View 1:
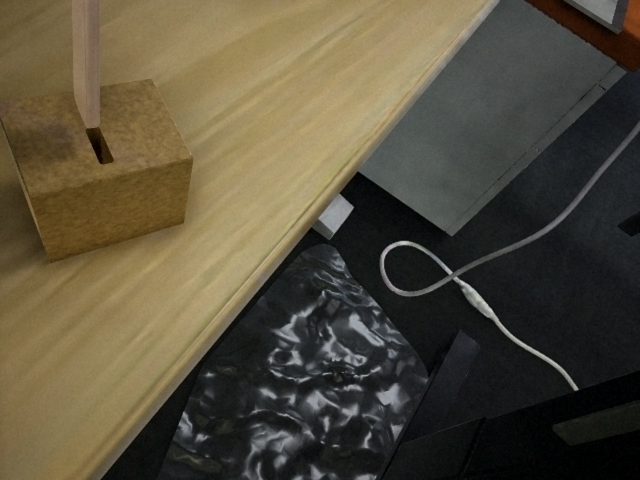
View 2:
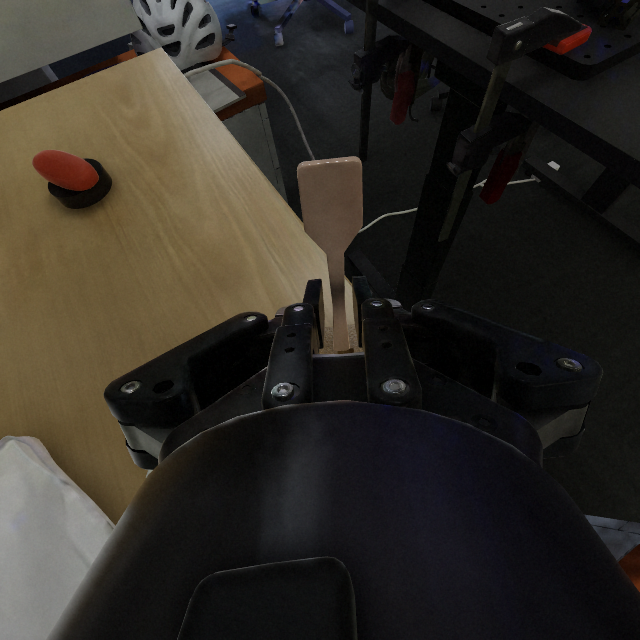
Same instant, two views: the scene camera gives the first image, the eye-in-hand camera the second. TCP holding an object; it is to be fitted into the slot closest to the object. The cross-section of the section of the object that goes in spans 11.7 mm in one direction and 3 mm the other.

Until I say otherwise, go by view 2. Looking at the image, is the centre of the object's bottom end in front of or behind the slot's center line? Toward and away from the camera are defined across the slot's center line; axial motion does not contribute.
In front

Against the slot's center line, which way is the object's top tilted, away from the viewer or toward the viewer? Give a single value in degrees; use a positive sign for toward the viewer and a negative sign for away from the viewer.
-4

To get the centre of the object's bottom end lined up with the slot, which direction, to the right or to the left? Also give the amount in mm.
3 mm right

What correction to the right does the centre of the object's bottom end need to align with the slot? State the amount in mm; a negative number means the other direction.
3

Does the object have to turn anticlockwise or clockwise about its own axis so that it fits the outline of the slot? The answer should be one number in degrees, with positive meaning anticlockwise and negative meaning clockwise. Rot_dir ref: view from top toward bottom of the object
2
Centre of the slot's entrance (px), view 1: x=99, y=145
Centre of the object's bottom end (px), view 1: x=86, y=114
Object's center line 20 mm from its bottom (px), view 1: x=86, y=51
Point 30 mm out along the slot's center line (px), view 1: x=90, y=57
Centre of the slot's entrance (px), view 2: x=345, y=351
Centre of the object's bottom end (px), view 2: x=341, y=349
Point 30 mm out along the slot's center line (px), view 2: x=344, y=335
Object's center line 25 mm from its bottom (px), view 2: x=340, y=333
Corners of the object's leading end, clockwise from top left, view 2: x=334, y=347, x=349, y=346, x=349, y=350, x=334, y=351
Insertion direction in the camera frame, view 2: [0.09, 0.44, 0.90]
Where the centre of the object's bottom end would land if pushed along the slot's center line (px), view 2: x=342, y=353
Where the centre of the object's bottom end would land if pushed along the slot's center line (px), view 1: x=89, y=138
